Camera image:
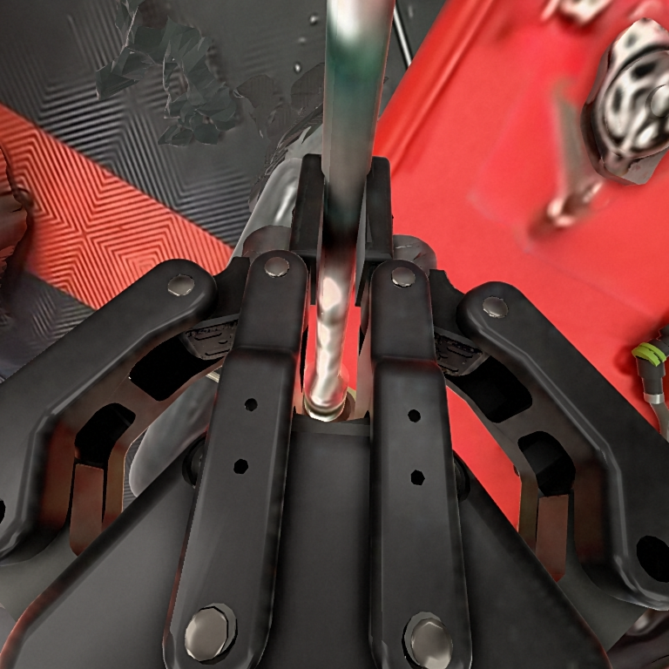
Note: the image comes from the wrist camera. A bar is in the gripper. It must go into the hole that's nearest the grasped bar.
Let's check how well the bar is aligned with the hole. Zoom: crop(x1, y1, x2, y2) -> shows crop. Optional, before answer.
crop(210, 250, 410, 450)
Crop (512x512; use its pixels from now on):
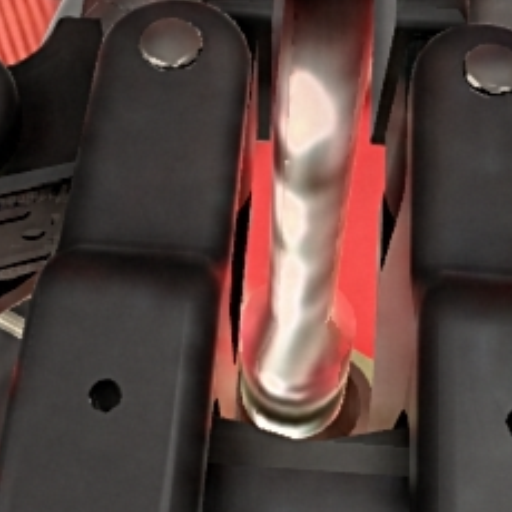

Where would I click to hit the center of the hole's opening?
(299, 403)

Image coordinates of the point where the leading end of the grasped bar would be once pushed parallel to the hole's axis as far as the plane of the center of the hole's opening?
(293, 401)

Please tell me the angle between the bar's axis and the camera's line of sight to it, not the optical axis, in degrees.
27°

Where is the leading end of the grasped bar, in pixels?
(292, 390)

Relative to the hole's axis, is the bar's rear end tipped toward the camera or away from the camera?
toward

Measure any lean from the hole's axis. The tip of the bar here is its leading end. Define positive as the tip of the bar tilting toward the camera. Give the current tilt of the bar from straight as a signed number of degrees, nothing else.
-8

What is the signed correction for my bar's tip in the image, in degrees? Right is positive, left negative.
4°

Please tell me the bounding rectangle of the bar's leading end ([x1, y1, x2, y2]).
[241, 345, 343, 438]

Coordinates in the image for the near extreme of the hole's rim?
(302, 457)

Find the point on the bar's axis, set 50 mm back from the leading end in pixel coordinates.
(304, 264)

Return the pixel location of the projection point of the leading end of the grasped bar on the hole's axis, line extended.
(299, 392)

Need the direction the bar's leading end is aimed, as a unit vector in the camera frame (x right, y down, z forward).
[-0.06, 0.61, 0.79]

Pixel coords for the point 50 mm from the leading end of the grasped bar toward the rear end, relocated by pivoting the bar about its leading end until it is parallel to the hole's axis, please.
(286, 234)

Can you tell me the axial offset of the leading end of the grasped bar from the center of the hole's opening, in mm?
4.2 mm

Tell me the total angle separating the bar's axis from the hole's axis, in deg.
9°
